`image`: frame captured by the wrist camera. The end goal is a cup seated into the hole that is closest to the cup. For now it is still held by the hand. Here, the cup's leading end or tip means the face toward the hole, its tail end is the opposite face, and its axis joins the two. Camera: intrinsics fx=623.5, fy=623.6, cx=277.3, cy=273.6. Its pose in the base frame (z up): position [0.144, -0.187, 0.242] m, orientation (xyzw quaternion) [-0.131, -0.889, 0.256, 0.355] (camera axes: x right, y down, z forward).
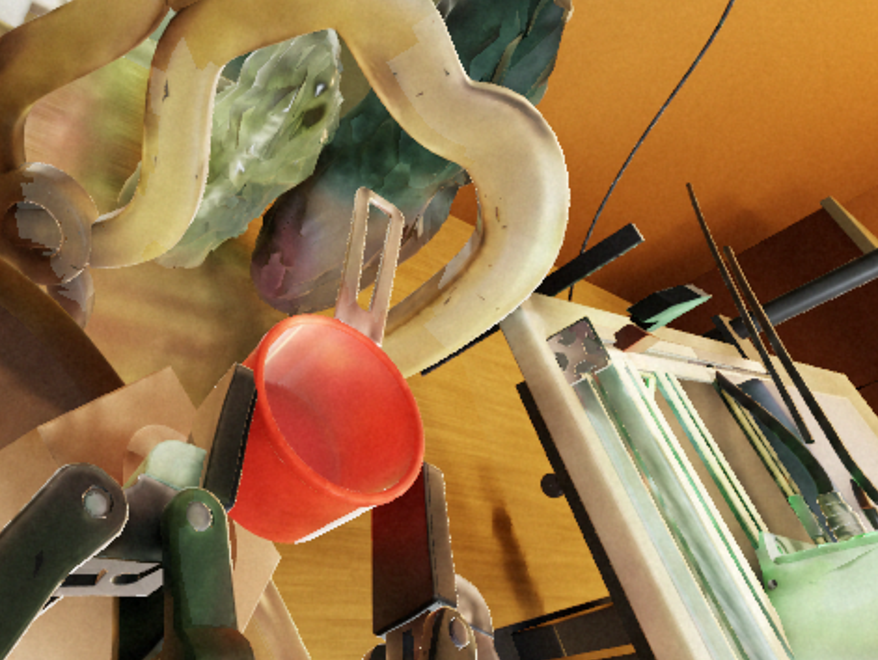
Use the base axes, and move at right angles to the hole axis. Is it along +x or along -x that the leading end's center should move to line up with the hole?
+x
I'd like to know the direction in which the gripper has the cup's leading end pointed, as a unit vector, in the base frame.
[-0.05, 0.04, -1.00]
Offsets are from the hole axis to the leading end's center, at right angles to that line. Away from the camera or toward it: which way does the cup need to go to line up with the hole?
toward
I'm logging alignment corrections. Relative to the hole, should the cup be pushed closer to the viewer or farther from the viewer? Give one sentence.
It should be pushed closer to the viewer.
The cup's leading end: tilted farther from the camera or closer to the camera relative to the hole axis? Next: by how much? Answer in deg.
Farther, 28°
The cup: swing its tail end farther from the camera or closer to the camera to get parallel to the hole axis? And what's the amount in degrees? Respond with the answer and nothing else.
Farther, 28°
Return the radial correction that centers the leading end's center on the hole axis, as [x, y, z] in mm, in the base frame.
[5.3, 1.1, 2.5]
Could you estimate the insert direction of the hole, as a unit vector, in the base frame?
[0.43, 0.00, -0.90]
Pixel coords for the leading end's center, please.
(273, 455)
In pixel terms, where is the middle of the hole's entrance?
(184, 505)
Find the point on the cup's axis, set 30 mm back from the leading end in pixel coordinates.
(332, 409)
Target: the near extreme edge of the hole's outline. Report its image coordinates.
(135, 531)
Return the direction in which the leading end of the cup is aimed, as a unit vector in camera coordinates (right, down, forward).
[-0.51, 0.58, 0.64]
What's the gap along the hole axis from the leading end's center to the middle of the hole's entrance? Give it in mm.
29.6 mm
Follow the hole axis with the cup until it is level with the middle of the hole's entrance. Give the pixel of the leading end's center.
(193, 499)
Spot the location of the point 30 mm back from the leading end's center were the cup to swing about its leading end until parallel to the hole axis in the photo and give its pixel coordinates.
(362, 406)
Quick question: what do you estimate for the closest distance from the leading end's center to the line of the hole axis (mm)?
6.0 mm
